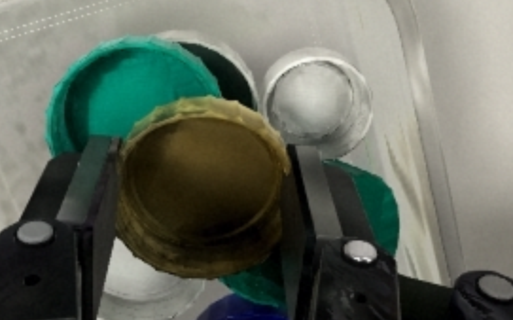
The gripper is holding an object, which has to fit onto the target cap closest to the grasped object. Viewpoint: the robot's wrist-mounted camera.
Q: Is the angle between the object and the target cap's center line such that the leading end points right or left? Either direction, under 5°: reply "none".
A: none

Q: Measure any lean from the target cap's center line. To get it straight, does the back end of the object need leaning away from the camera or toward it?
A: Toward the camera

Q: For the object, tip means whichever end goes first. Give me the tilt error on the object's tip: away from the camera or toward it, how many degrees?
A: Toward the camera, 3.4°

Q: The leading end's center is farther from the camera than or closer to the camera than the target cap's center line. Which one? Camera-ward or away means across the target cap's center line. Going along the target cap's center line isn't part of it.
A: Farther

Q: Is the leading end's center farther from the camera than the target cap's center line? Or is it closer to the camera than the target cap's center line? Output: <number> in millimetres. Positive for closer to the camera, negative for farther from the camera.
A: -6.8

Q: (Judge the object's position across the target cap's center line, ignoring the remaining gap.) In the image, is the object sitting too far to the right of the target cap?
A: Yes

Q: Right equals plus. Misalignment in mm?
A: 16.6 mm
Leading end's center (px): [204, 175]
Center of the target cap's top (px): [136, 132]
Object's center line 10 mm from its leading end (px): [203, 197]
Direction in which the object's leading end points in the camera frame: [-0.04, -0.36, 0.93]
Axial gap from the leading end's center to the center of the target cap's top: 1.8 mm
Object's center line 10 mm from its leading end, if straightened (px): [203, 195]
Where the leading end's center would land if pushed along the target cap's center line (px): [204, 171]
